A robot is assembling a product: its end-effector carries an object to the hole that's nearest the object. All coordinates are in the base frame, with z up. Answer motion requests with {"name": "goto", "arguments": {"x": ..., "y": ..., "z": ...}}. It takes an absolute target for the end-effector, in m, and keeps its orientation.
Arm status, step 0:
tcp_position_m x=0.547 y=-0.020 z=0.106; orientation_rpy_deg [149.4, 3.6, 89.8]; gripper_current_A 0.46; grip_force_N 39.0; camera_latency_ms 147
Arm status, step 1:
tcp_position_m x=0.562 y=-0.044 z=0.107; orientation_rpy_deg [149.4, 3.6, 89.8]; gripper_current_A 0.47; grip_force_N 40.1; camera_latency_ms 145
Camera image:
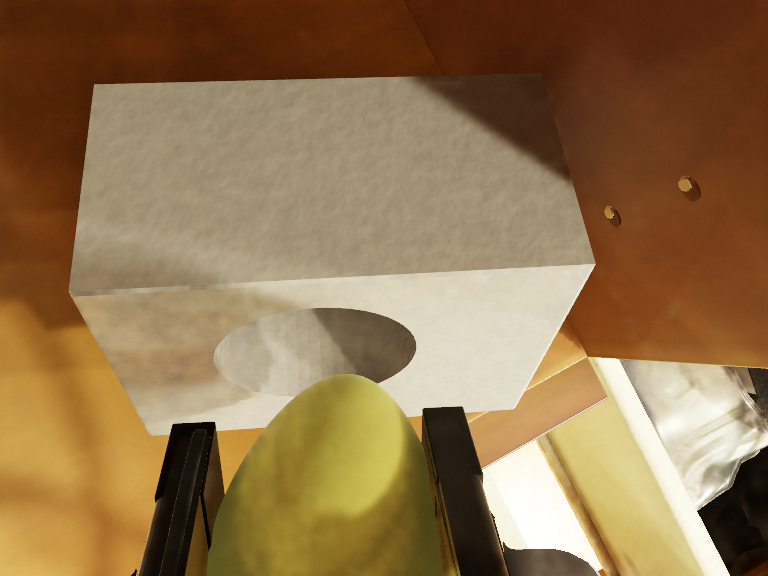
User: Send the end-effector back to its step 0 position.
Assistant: {"name": "goto", "arguments": {"x": 0.547, "y": -0.020, "z": 0.106}}
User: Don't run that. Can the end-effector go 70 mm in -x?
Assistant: {"name": "goto", "arguments": {"x": 0.492, "y": -0.044, "z": 0.107}}
